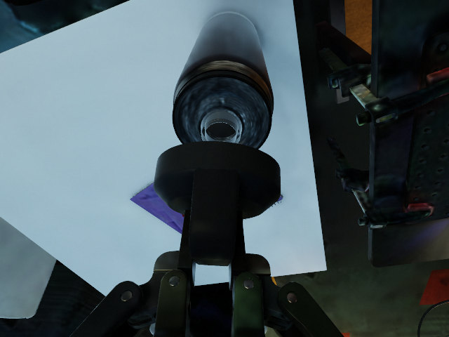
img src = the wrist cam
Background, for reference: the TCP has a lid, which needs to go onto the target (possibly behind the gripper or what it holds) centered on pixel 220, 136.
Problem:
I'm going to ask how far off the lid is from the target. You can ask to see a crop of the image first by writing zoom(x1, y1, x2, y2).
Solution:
zoom(100, 60, 350, 310)
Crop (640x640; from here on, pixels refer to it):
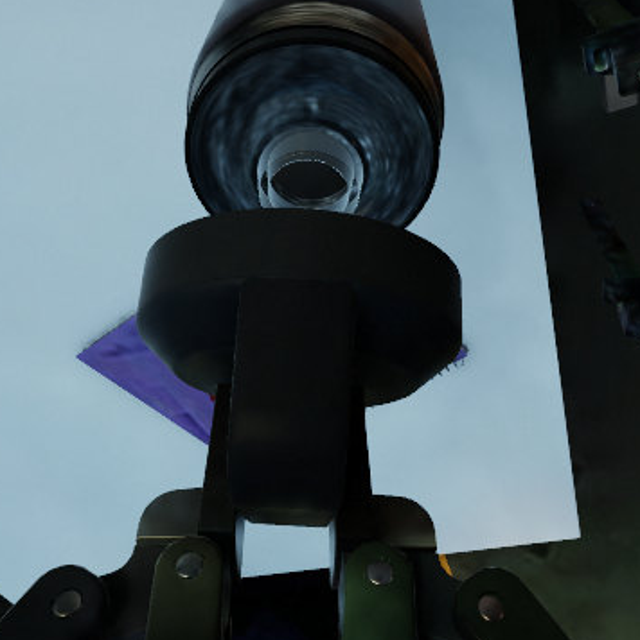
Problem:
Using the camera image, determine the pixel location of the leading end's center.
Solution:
(303, 285)
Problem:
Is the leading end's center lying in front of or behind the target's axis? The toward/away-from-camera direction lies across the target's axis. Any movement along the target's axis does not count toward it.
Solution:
Behind
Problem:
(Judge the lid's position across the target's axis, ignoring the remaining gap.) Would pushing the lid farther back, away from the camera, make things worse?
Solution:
Yes
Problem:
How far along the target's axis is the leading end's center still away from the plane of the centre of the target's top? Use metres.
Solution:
0.0342 m
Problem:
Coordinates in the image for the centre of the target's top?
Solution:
(308, 196)
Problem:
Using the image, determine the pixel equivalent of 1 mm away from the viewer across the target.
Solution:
3.0
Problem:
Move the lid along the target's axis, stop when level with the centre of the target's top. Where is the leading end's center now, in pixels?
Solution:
(309, 207)
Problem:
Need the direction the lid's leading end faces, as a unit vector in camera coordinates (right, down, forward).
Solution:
[0.05, -0.91, 0.41]
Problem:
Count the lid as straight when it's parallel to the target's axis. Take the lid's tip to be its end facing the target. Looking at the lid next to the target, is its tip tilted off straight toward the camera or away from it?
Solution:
Its tip is tilted off toward the camera.
